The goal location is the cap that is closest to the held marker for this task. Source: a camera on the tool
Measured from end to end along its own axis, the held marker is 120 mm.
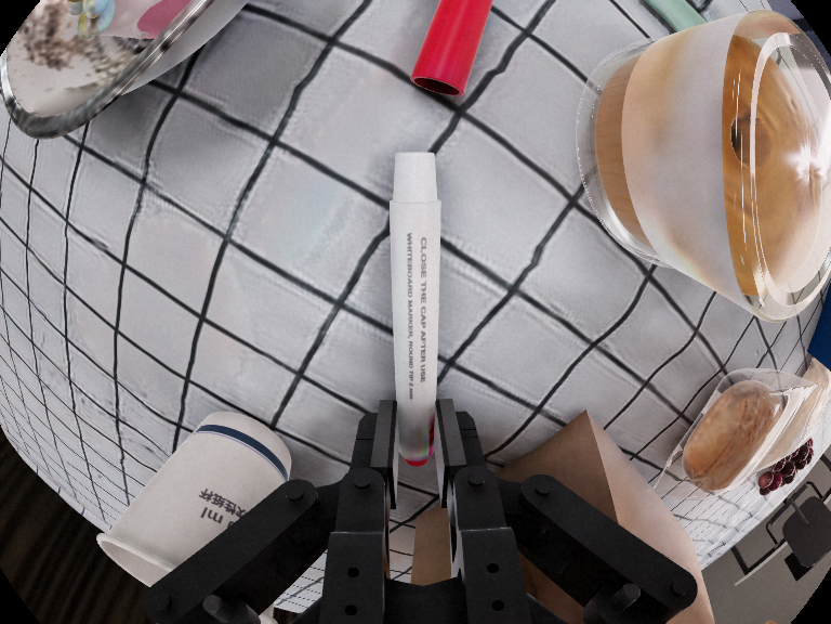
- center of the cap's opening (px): (436, 86)
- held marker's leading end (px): (414, 152)
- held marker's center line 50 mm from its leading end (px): (415, 313)
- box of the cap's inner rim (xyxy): [414, 77, 459, 94]
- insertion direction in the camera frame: [0.29, -0.87, -0.39]
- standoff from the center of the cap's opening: 21 mm
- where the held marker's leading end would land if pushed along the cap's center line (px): (436, 86)
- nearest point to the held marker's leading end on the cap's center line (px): (415, 153)
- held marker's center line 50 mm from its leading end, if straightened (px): (370, 307)

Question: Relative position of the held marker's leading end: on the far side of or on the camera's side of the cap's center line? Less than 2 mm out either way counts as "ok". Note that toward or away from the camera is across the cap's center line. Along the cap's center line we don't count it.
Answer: ok

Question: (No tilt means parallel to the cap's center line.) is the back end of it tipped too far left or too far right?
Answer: right
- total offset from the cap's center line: 0 mm
